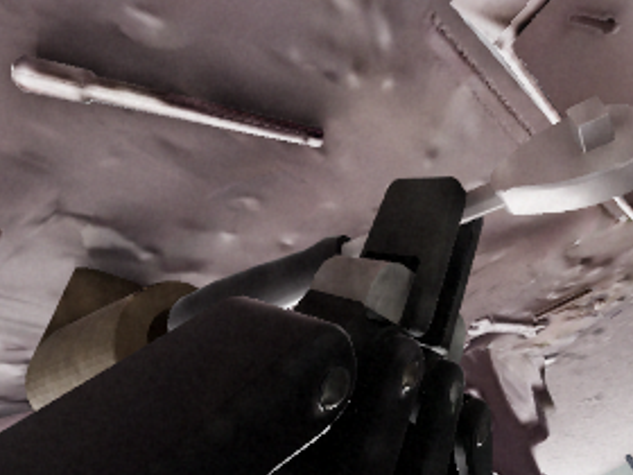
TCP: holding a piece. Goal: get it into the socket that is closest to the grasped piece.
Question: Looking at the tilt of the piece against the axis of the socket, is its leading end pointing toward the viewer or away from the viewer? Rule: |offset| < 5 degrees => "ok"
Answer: ok
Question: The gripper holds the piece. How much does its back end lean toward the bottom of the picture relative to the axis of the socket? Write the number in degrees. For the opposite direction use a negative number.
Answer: -0.5
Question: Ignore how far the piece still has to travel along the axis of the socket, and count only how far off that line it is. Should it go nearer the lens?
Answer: No
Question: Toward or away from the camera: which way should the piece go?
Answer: Away from the camera
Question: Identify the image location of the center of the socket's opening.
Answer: [176, 335]
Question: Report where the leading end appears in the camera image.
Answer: [180, 324]
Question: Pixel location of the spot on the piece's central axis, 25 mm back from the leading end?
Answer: [228, 304]
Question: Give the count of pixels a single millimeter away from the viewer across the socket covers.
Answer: 2.6
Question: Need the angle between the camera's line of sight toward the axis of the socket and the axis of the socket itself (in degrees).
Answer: 34.7
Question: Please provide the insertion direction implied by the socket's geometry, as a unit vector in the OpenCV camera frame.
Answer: [-0.86, 0.38, 0.34]
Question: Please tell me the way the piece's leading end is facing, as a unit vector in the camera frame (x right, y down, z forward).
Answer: [-0.86, 0.38, 0.34]
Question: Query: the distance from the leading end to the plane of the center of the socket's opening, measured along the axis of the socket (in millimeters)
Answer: 15.4
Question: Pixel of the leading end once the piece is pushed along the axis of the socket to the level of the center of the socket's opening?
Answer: [153, 335]
